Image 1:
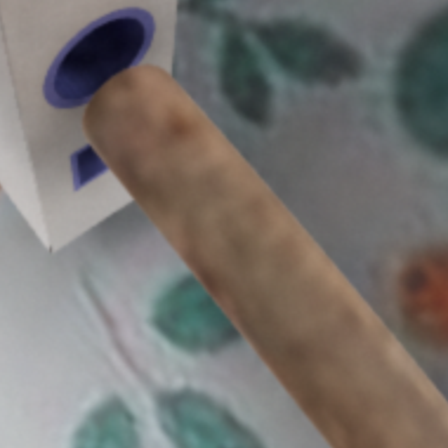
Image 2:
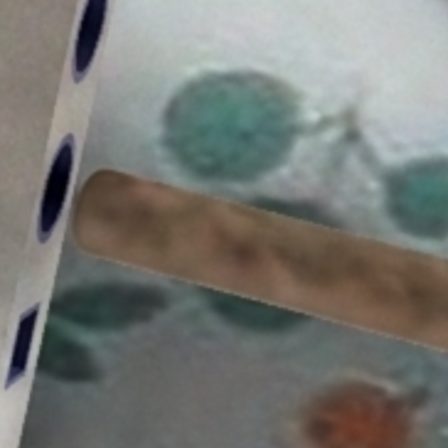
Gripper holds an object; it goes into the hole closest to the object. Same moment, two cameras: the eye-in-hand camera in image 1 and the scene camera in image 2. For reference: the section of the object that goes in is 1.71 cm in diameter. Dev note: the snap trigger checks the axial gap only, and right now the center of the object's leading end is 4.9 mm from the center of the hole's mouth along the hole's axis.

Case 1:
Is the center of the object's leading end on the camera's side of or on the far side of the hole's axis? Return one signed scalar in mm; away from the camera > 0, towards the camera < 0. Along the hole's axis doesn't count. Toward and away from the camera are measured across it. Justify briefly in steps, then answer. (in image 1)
Image 1: leading end at [113, 89], hole at [100, 59]
Image 2: leading end at [76, 205], hole at [56, 188]
Let g be the gap along the axis, d the offset away from image 1's camera, and s the offset to the right in image 1
s ≈ -1.6 mm
In image 1 it looks 5.1 mm out along the axis: 0.88 g + 0.48 d = 5.1
In image 2 it looks 2.3 mm across the axis (down is positive): 0.84 d - 0.54 s = 2.3
Solving: g = 4.9 mm, d = 1.7 mm
Final answer: 1.7
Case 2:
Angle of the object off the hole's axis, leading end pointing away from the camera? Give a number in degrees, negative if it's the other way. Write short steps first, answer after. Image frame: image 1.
If it were straight, the object would be seen about 63° from end-on
It's seen about 63° from end-on
Its back end leans 63 - 63 = 0°
Final answer: 0
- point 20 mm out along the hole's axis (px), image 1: [174, 145]
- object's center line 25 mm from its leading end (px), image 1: [207, 201]
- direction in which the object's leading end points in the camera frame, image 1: [-0.59, -0.75, 0.29]
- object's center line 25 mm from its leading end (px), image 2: [199, 238]
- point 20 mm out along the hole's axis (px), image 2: [153, 214]
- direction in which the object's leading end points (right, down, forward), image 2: [-0.94, -0.25, 0.22]
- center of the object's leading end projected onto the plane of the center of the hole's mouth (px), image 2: [52, 199]
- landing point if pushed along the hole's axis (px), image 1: [96, 69]
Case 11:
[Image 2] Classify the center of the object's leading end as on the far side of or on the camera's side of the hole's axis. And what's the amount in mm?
0.4 mm to the camera's side
